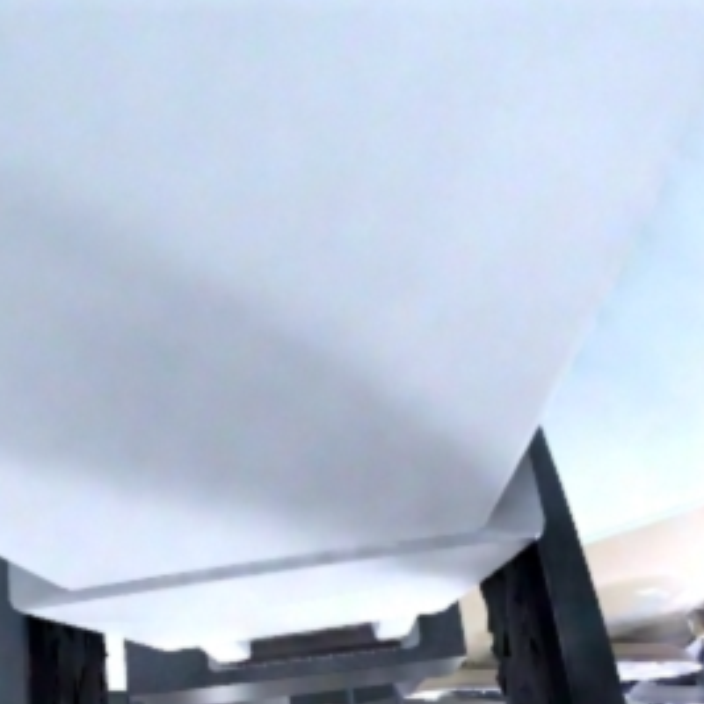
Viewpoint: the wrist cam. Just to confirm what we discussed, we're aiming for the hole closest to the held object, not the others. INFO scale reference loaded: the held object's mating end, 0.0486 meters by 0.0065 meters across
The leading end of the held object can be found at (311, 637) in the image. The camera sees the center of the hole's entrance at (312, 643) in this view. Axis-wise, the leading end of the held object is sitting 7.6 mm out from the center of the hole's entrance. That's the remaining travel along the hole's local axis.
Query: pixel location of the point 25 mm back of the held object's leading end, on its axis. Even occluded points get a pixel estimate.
(304, 620)

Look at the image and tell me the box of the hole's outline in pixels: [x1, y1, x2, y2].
[217, 617, 409, 669]

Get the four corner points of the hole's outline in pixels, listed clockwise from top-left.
(217, 641), (405, 617), (409, 645), (219, 669)

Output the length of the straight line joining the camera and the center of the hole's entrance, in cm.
18.0 cm

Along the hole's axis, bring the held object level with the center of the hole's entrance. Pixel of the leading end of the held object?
(313, 644)

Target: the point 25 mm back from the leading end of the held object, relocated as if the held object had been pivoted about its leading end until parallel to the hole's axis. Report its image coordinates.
(303, 612)

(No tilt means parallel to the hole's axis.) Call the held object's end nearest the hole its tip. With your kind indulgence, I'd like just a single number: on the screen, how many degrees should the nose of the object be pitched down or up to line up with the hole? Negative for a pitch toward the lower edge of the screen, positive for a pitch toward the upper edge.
-4°

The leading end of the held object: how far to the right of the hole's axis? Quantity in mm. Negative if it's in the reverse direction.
0

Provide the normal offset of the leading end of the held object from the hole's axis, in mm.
0 mm
